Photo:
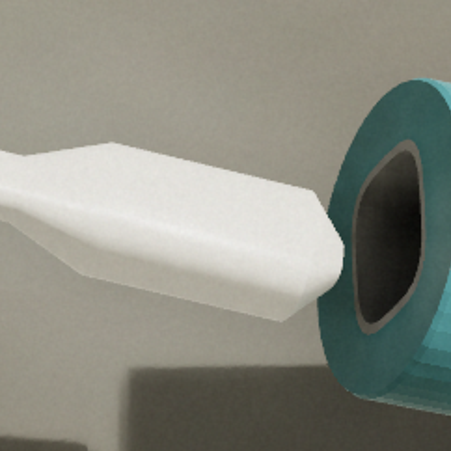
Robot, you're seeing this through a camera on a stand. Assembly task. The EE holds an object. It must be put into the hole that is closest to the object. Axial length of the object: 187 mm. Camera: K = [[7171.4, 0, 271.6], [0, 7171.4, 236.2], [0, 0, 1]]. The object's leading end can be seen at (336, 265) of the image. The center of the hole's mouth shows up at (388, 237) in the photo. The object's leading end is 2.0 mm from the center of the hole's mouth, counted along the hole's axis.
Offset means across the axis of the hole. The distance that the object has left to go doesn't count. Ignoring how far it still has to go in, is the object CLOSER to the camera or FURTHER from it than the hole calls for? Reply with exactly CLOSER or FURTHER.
FURTHER

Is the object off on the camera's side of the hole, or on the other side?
the other side

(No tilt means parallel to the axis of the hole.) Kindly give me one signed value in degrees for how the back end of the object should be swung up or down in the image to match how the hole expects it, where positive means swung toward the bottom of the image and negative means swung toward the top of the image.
+2.0°
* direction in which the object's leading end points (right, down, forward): [0.94, 0.23, 0.24]

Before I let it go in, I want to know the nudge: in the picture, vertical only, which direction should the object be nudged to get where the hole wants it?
Up

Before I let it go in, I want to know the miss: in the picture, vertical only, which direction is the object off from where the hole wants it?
Down
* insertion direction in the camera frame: [0.90, 0.18, 0.40]
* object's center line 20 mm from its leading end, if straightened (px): (146, 227)
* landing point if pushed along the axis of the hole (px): (354, 269)

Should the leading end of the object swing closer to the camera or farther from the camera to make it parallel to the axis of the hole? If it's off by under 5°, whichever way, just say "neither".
farther

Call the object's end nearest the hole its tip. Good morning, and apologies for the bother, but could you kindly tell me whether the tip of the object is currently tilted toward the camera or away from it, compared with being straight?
Toward
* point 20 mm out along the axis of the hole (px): (197, 198)
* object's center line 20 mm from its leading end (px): (137, 218)
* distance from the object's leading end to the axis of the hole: 0.71 cm
